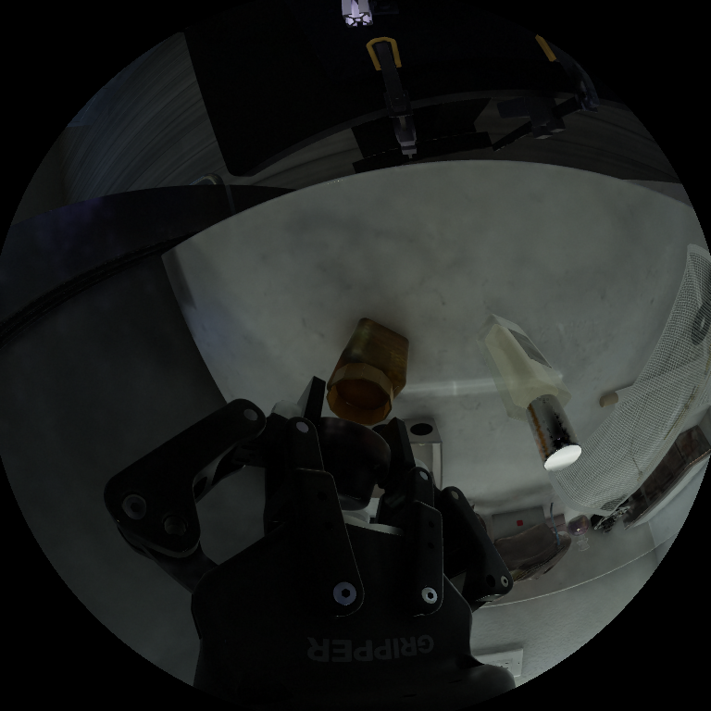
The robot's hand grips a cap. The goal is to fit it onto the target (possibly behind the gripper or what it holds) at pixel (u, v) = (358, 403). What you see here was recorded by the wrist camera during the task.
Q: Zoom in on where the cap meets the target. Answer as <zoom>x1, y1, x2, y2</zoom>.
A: <zoom>240, 350, 420, 530</zoom>
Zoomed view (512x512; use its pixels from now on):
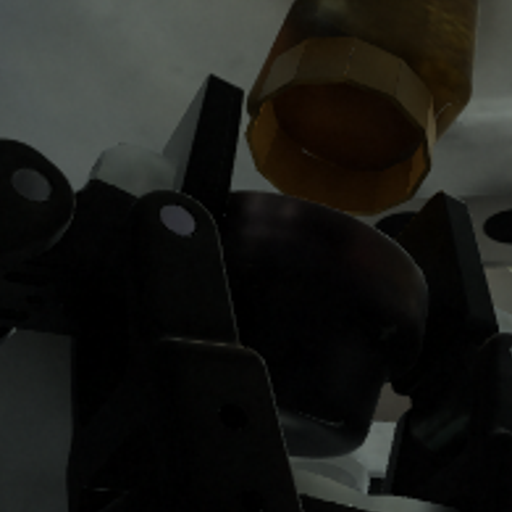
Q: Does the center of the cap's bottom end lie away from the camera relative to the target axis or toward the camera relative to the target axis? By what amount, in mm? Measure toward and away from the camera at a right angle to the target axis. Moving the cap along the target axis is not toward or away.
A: 0 mm
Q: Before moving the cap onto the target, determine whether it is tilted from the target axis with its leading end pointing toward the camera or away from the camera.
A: Toward
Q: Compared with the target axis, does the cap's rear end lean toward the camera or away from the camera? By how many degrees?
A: 6° away
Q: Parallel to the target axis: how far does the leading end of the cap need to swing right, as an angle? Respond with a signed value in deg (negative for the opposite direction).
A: -1
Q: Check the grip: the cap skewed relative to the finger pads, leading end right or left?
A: Right
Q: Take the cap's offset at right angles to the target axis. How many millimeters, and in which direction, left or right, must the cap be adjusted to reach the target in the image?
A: 1 mm, right
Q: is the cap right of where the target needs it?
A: no
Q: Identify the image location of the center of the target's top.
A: [337, 152]
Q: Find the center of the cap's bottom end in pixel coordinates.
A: [300, 263]
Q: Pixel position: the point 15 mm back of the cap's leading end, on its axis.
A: [278, 337]
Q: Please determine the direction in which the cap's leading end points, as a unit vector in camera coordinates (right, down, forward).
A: [0.22, -0.61, 0.76]
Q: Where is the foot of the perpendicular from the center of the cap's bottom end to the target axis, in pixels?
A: [306, 264]
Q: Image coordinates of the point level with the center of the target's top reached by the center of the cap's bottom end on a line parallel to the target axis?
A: [332, 151]
